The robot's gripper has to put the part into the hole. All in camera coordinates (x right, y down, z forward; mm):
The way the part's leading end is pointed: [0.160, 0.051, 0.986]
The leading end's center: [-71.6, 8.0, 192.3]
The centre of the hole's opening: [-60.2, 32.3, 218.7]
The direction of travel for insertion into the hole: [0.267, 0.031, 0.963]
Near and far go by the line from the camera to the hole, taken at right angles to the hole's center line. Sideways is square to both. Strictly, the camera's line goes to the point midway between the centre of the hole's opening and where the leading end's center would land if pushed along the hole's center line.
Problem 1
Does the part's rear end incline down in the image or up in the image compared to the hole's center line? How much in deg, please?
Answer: 0°
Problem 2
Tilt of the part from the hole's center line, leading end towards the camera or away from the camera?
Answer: Away
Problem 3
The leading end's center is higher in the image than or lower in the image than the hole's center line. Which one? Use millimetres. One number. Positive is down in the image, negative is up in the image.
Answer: -23.7
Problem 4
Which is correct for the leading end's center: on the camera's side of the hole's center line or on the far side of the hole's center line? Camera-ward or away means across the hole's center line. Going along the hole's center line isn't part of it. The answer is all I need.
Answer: Far side
